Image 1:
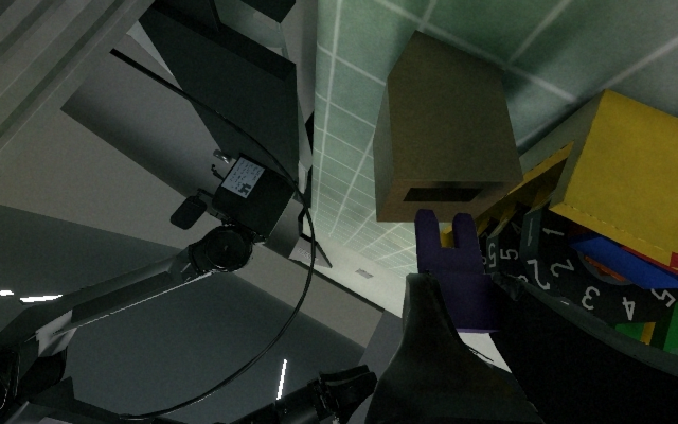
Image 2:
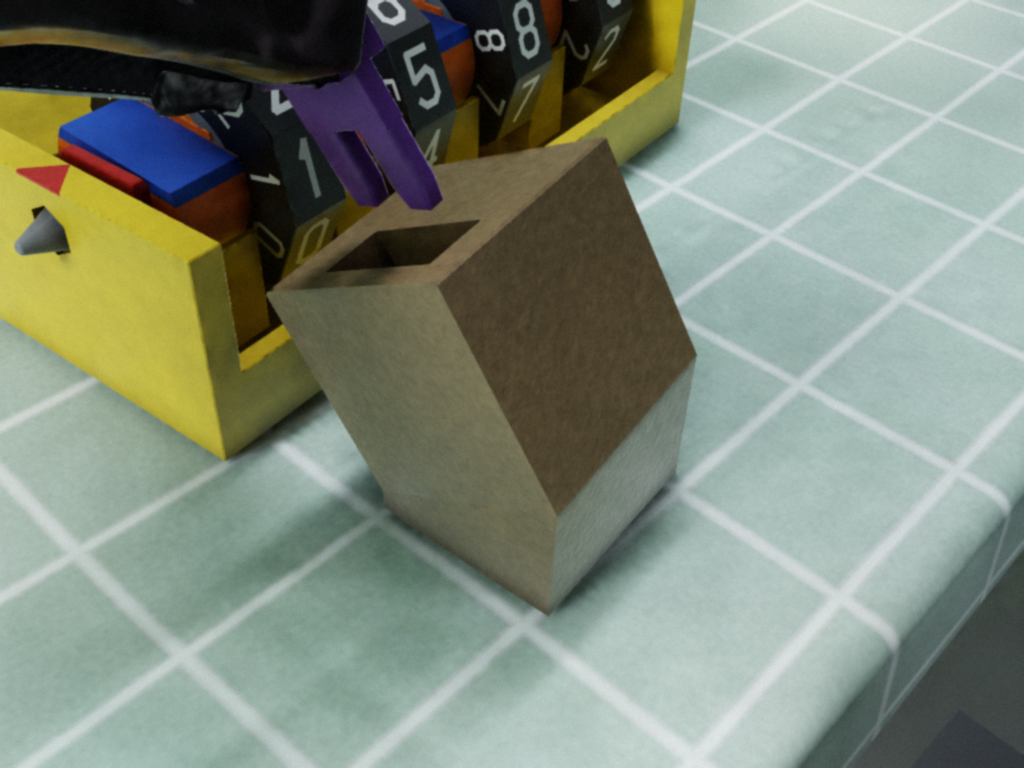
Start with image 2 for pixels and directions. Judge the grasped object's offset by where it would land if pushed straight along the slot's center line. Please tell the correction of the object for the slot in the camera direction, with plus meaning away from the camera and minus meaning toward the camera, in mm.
-5.3 mm
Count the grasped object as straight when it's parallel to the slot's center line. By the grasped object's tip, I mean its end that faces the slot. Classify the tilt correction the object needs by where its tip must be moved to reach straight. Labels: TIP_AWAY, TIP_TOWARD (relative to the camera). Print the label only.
TIP_TOWARD
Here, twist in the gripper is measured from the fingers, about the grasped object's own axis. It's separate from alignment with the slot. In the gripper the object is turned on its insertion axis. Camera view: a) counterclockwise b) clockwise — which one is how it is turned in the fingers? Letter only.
b
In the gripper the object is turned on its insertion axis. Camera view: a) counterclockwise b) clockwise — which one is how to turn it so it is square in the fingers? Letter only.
a
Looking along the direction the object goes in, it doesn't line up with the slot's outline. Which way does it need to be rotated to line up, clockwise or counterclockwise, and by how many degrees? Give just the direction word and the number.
counterclockwise 8
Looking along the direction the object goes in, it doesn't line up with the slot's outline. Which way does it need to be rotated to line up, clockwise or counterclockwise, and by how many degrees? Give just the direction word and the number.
counterclockwise 8
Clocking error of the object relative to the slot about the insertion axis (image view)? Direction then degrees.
CW 8 deg
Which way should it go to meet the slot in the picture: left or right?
Left
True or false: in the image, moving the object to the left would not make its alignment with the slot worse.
True
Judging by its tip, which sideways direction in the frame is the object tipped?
Right
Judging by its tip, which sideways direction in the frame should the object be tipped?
Left
